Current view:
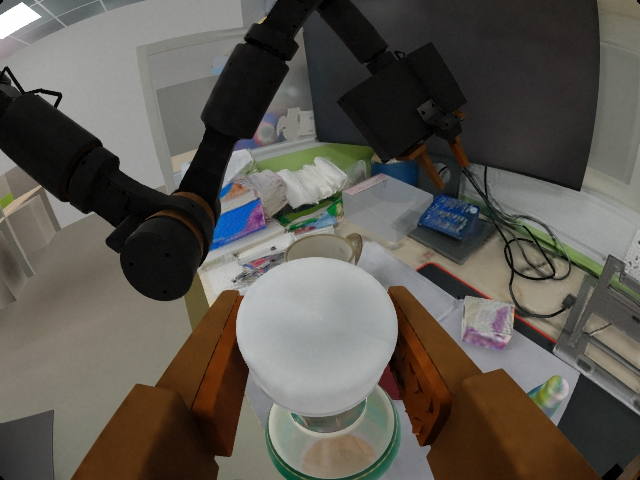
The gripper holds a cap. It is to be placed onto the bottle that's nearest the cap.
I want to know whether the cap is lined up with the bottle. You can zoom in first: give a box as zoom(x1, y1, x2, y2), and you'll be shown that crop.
zoom(160, 200, 440, 480)
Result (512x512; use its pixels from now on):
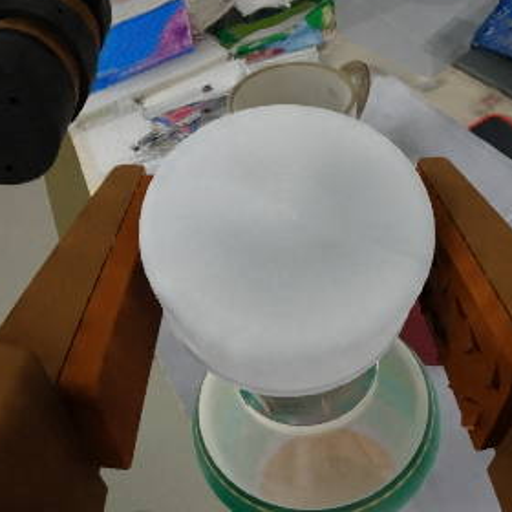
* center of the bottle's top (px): [299, 338]
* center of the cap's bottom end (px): [286, 275]
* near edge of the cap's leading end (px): [305, 396]
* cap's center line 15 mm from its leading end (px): [287, 215]
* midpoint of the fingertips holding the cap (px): [283, 211]
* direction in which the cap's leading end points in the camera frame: [-0.02, 0.72, 0.69]
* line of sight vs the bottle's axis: 27 degrees
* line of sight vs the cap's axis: 23 degrees
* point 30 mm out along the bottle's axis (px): [281, 230]
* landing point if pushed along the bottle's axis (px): [301, 361]
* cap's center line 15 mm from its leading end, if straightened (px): [272, 192]
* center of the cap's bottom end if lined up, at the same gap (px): [283, 247]
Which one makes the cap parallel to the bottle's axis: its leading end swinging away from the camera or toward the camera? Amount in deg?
toward, 12 degrees
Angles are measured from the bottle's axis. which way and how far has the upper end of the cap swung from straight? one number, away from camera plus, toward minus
-12°
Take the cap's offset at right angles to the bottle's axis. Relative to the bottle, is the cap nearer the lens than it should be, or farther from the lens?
Nearer
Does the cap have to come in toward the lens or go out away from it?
out
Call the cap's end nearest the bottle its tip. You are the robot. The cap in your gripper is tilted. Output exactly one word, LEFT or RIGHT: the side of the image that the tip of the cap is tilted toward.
LEFT
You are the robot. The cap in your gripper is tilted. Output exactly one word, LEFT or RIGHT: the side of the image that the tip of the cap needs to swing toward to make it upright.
RIGHT
